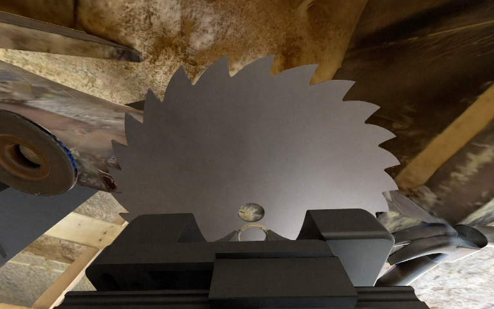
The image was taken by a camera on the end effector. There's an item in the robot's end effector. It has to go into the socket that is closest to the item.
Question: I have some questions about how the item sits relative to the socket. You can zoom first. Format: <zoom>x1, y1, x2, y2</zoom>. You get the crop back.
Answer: <zoom>210, 170, 310, 270</zoom>
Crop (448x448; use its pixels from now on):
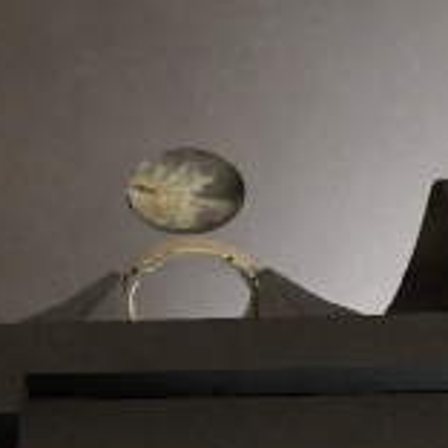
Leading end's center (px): [191, 292]

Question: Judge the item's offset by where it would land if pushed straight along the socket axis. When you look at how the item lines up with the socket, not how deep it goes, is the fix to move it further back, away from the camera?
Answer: Yes

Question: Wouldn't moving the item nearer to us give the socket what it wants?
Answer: No
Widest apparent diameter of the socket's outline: 120 px
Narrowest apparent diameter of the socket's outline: 87 px
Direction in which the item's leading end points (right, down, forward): [0.01, -0.35, 0.94]
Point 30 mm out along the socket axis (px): [187, 303]
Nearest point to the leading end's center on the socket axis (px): [187, 300]
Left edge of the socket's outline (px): [125, 194]

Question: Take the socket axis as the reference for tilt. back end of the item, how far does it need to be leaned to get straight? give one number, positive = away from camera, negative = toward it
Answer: +6°
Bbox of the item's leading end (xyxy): [121, 237, 261, 344]
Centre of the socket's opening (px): [185, 193]
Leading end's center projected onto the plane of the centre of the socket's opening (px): [188, 185]
